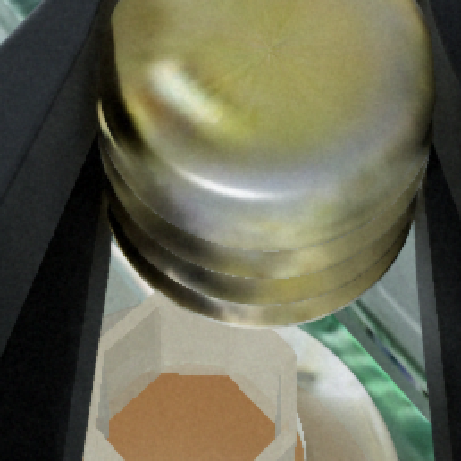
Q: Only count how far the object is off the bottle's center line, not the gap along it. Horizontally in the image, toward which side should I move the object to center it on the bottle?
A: The left.
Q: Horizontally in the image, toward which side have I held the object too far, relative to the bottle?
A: The right.
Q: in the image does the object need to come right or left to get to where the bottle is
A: left
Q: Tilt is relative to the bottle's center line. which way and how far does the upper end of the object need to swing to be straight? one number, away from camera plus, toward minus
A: +4°
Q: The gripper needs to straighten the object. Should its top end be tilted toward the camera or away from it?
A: away
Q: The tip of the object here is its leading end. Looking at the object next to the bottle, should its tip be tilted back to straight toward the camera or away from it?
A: Its tip should be tilted back toward the camera.
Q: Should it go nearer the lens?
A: Yes
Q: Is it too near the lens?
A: No
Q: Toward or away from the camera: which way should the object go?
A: Toward the camera
